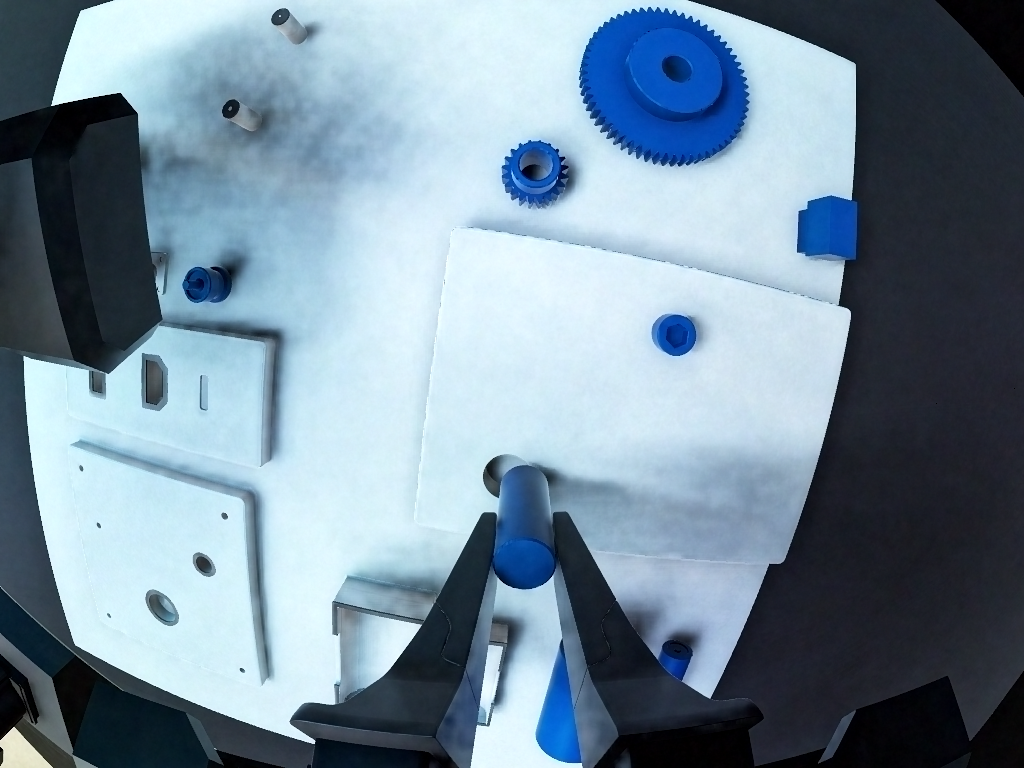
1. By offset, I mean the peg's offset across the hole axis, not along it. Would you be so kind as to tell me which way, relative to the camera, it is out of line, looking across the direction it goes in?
Away from the camera

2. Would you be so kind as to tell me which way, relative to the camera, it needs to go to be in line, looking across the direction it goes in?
Toward the camera

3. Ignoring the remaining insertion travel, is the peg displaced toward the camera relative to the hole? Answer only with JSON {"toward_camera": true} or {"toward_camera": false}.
{"toward_camera": false}

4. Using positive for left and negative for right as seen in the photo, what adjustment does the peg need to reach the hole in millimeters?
+5.8 mm

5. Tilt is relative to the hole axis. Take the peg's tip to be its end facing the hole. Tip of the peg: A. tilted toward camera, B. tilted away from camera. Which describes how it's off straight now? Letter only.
A
